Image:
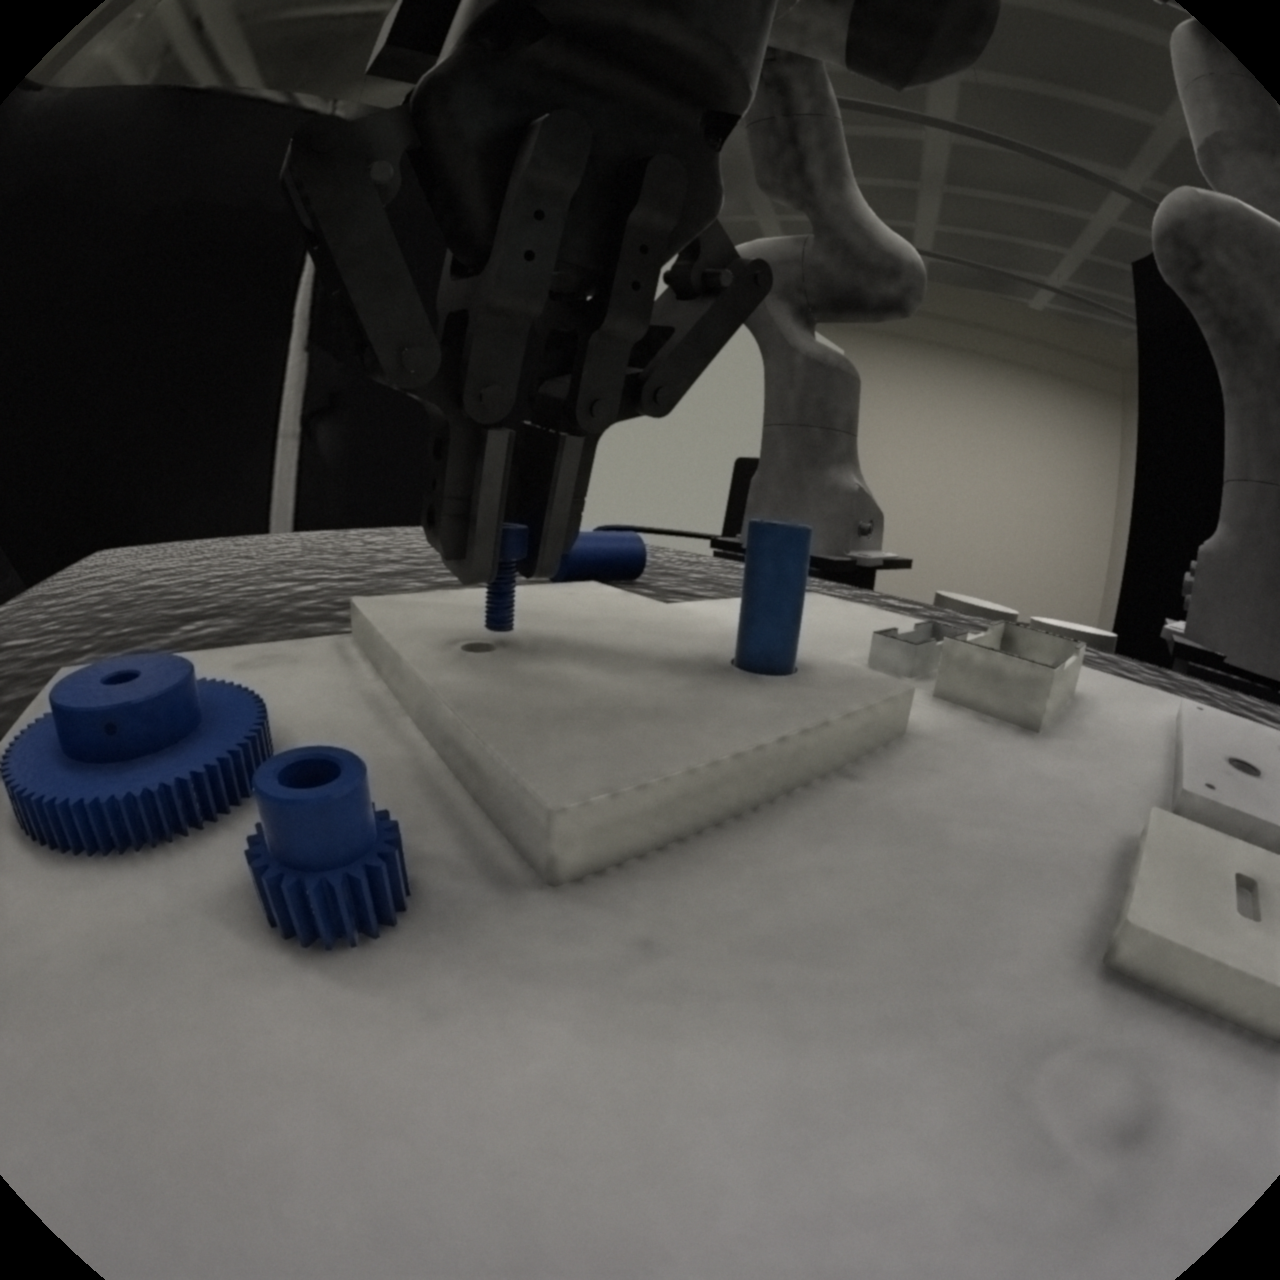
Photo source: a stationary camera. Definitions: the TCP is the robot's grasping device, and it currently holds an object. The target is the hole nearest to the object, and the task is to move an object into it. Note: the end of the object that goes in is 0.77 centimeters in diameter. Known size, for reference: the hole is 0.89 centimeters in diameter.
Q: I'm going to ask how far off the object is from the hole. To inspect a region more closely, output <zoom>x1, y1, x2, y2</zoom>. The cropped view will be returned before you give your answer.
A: <zoom>380, 520, 590, 730</zoom>
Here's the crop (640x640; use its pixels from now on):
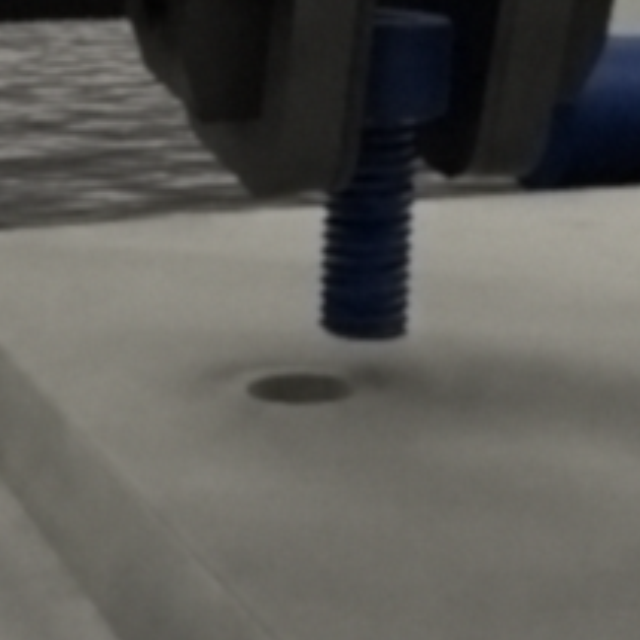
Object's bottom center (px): (363, 330)
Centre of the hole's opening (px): (301, 386)
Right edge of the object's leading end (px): (409, 331)
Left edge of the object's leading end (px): (316, 328)
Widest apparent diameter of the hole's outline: 108 px
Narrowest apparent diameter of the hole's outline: 31 px
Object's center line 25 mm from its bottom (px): (377, 34)
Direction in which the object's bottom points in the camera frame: [-0.10, 0.96, 0.27]
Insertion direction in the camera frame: [-0.07, 0.96, 0.26]
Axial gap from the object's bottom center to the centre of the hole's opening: 3.4 mm
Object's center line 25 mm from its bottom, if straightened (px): (369, 33)
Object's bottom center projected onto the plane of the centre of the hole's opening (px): (362, 369)
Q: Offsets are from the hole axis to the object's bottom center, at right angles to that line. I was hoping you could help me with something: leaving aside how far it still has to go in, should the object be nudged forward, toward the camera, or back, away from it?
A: forward
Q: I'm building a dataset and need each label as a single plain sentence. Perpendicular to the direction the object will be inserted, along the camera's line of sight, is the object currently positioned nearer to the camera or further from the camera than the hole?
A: It is positioned further from the camera.
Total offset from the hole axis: 7.4 mm
